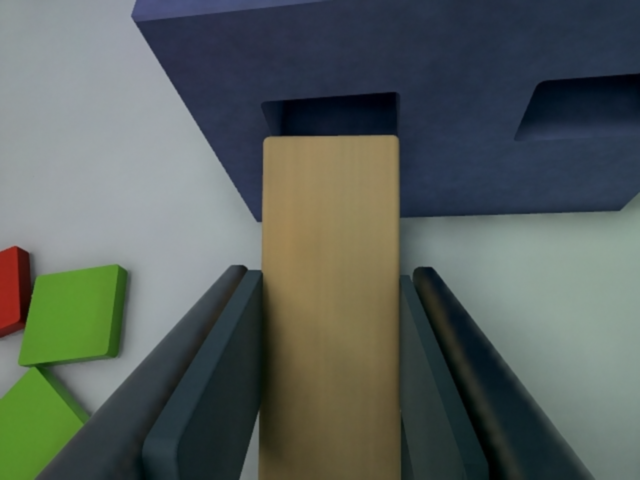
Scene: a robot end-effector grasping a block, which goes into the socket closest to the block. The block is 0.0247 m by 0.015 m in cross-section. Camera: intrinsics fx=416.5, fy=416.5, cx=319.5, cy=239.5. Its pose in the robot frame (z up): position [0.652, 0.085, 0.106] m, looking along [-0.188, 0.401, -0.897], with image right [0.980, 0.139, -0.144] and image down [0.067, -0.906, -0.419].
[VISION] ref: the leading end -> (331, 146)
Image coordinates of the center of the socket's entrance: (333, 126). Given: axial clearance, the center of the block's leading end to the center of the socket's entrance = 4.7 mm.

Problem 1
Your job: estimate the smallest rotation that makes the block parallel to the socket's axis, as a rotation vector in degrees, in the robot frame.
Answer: [-21, -2, 1]

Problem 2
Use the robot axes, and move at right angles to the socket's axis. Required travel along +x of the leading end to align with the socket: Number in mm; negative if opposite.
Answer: 0

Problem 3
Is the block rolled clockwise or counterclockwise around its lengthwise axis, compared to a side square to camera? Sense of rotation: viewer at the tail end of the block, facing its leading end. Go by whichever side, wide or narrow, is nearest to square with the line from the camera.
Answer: counterclockwise

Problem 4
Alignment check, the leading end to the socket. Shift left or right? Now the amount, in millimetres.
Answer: 0 mm

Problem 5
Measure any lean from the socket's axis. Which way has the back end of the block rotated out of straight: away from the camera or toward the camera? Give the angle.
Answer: Away from the camera, 21°

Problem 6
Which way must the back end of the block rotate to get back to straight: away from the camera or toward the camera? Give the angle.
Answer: Toward the camera, 21°

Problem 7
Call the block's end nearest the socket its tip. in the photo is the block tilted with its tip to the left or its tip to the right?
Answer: left

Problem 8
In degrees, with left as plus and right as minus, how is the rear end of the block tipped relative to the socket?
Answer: -2°

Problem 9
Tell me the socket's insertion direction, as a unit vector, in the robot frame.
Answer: [-0.10, 1.00, 0.00]

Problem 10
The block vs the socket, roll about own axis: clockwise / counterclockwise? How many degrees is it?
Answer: 5° clockwise

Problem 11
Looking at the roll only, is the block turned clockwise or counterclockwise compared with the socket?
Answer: clockwise
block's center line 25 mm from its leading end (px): (331, 273)
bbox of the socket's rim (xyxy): [259, 91, 400, 154]
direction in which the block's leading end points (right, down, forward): [0.01, -1.00, 0.06]
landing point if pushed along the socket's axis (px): (332, 127)
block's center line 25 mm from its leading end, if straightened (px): (327, 264)
